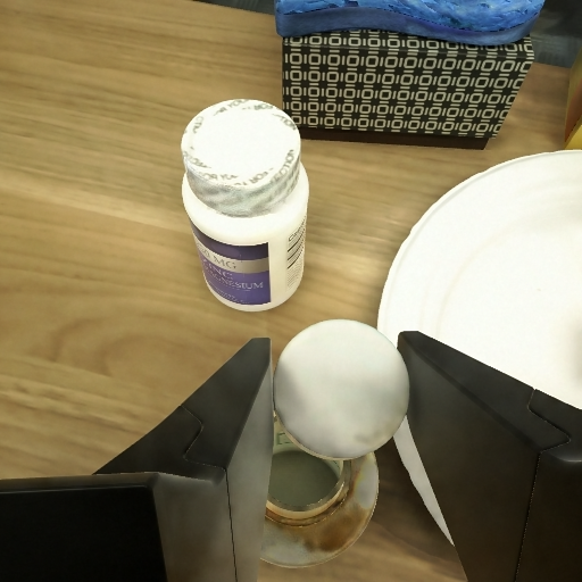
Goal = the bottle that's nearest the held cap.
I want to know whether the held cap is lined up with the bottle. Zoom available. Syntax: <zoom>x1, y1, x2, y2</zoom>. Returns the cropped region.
<zoom>220, 282, 520, 582</zoom>
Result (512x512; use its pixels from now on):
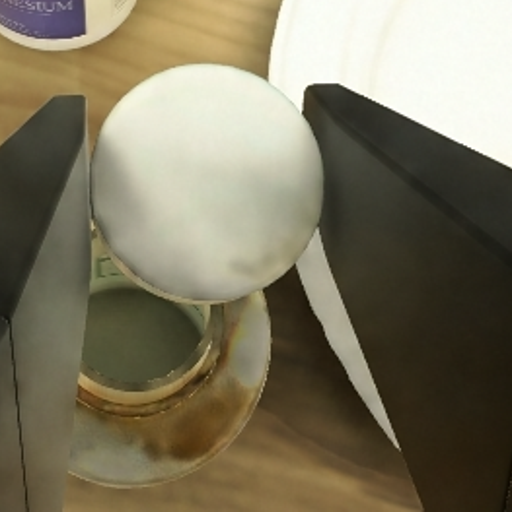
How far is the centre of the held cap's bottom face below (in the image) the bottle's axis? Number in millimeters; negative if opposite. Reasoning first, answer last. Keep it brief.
Bottom at (199, 187), bottle at (134, 301)
Gap along the axis ≈ 12.0 mm
Pushed straight on, it lands at (191, 214)
Its miss has a component of 87.6 px toward the top of the picture
Scale that way ≈ 7.67 px/mm
Offset = 87.6 / 7.67 = 11.4 mm
So: -11.4
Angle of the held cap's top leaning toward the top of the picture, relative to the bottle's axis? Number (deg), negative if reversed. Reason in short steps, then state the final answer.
Bottom at (199, 187)
10 mm back along its center line: (206, 178)
If it were straight, that would be at (206, 161)
The difference has a component of 16.8 px toward the bottom of the picture
At about 8.57 px/mm, that's 16.8 / 8.57 = 2.0 mm
Its top leans asin(2.0 / 10) = 12° that way, so its bottom points toward the top of the picture
So: -12
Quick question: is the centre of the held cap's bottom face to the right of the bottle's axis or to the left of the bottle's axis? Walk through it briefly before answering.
Bottom at (199, 187), bottle at (134, 301)
Gap along the axis ≈ 12.0 mm
Pushed straight on, it lands at (191, 214)
Its miss has a component of 59.4 px to the right
Scale that way ≈ 7.62 px/mm
Offset = 59.4 / 7.62 = 7.8 mm
So: Right
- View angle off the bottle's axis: 10°
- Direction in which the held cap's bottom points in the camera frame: [0.00, 0.28, 0.96]
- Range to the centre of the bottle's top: 12.2 cm
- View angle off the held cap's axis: 7°
